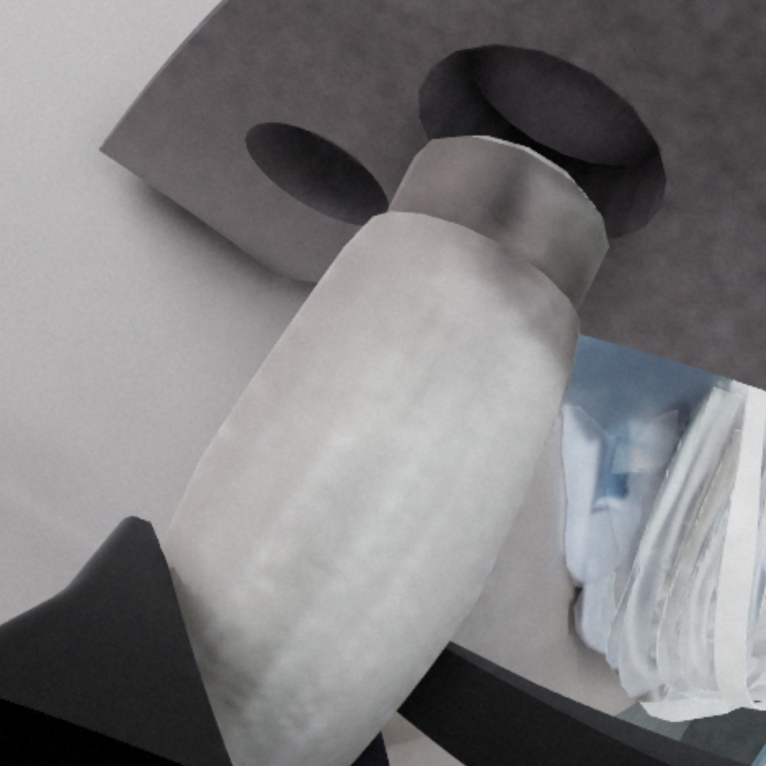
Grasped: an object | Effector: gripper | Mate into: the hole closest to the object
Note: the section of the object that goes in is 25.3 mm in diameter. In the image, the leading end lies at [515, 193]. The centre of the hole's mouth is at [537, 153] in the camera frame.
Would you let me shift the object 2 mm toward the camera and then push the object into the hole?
Not yet. Tilt the object's rear end 4° toward the camera, pivoting on its leading end. Then make that move, and push it straight in.
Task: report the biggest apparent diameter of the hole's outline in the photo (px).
267 px
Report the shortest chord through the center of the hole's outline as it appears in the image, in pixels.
160 px
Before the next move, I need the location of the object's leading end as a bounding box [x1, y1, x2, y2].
[428, 125, 606, 251]
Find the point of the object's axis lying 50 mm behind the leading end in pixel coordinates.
[296, 602]
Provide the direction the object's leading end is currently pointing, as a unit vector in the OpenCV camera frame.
[0.47, -0.88, -0.09]
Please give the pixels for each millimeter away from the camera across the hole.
5.4
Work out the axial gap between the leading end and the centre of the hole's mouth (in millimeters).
5 mm
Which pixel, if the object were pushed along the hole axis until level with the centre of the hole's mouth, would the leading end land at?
[532, 161]
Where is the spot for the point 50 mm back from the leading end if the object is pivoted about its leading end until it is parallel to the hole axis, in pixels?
[280, 608]
